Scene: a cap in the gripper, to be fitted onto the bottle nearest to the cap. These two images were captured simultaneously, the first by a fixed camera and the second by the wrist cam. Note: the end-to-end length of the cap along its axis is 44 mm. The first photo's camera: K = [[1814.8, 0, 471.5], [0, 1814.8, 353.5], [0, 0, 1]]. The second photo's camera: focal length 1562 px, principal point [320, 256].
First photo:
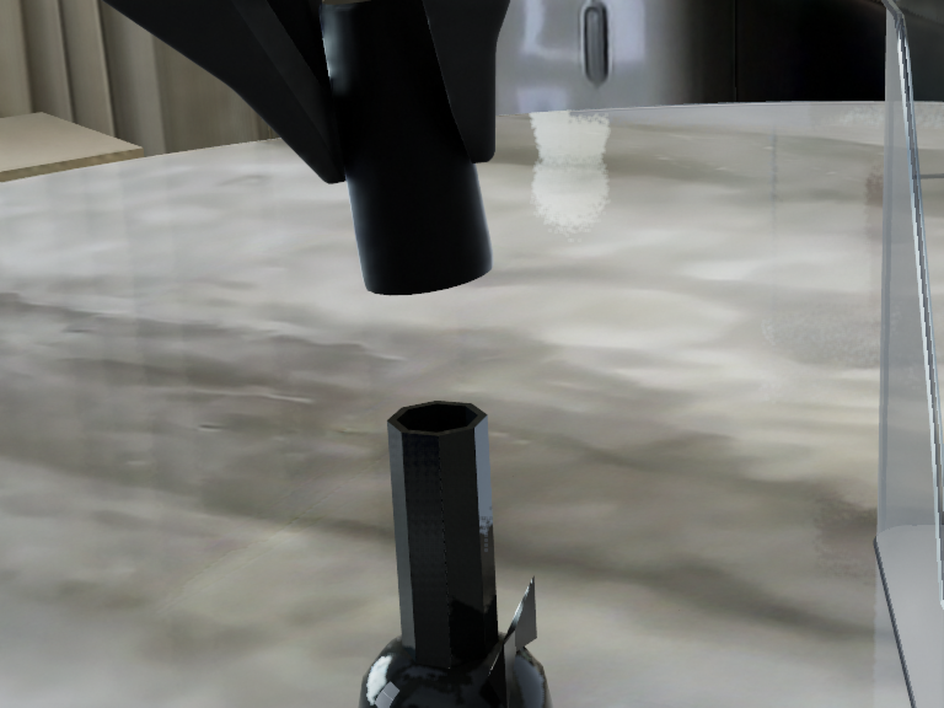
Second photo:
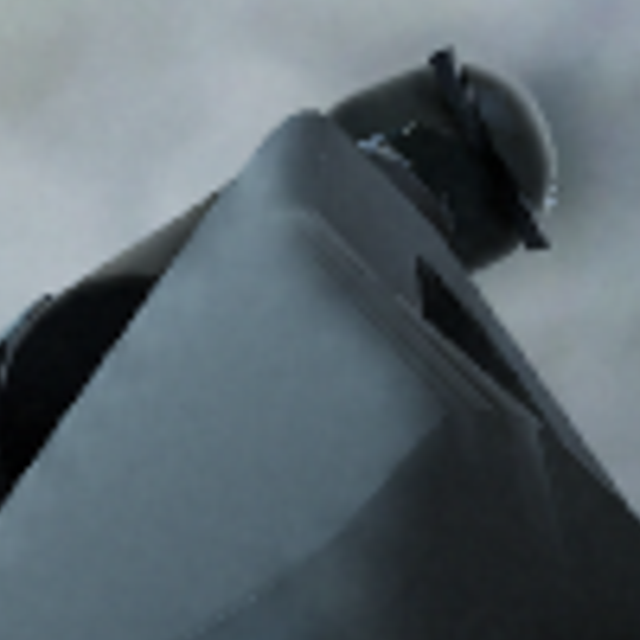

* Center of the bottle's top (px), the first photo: [437, 417]
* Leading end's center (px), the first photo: [429, 274]
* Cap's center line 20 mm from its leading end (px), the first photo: [406, 149]
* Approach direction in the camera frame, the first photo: [0.05, 0.95, 0.31]
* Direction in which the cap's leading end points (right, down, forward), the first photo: [0.16, 0.94, 0.31]
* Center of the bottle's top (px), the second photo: [372, 232]
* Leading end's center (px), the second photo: [334, 266]
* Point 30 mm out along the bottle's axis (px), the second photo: [322, 282]
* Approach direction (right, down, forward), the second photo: [0.16, -0.14, 0.98]
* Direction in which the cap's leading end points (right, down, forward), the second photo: [0.24, -0.21, 0.95]
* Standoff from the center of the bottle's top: 23.6 mm
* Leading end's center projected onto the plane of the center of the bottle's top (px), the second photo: [371, 230]
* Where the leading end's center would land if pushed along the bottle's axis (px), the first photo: [438, 416]
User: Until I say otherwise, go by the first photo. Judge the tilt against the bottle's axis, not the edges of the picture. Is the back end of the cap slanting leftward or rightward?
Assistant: It slants leftward.
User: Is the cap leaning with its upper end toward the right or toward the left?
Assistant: Its upper end is leaning toward the left.
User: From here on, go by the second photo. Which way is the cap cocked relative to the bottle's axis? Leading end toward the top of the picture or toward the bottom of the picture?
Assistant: Up
